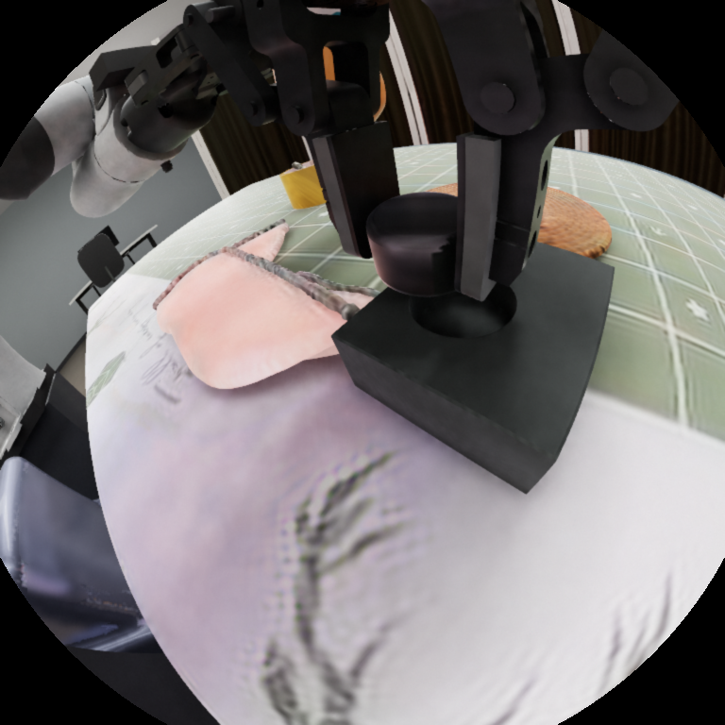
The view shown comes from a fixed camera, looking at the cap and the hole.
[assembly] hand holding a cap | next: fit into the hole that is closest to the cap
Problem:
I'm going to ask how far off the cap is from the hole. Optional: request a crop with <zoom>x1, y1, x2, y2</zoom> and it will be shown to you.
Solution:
<zoom>280, 120, 580, 420</zoom>
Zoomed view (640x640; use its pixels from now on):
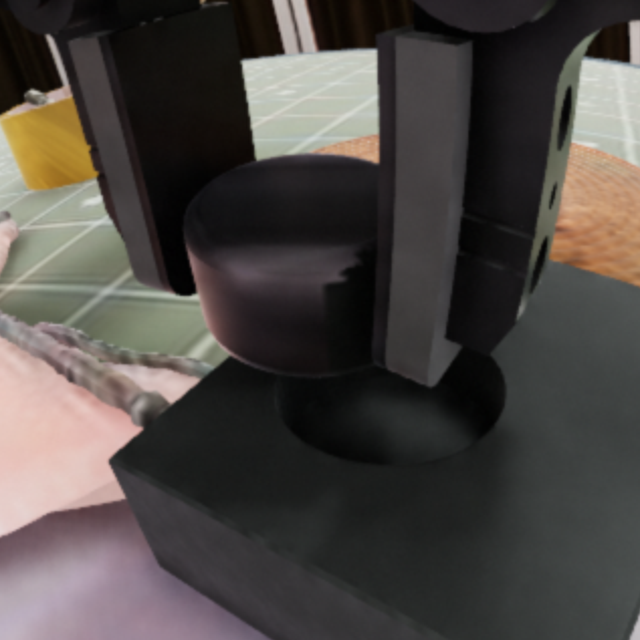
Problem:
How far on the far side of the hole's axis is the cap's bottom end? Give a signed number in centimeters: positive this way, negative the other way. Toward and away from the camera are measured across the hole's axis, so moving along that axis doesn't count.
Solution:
+0.82
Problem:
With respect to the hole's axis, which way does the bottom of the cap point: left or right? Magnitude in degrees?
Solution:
4.7 deg left
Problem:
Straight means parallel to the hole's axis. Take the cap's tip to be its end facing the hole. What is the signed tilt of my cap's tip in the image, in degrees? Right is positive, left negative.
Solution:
-4.7°
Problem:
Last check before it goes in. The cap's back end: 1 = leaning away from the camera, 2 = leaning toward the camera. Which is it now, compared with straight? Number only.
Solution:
2
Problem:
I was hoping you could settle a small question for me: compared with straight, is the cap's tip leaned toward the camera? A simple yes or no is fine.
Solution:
No
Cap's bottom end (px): (314, 309)
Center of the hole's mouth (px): (389, 381)
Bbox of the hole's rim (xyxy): [273, 319, 506, 464]
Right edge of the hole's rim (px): (503, 374)
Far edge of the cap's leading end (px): (311, 251)
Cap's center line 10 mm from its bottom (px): (309, 247)
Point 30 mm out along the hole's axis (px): (368, 160)
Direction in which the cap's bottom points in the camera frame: [0.21, 0.54, 0.82]
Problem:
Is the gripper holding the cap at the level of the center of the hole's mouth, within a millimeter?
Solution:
No
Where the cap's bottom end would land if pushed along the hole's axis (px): (320, 352)
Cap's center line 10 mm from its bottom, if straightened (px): (302, 243)
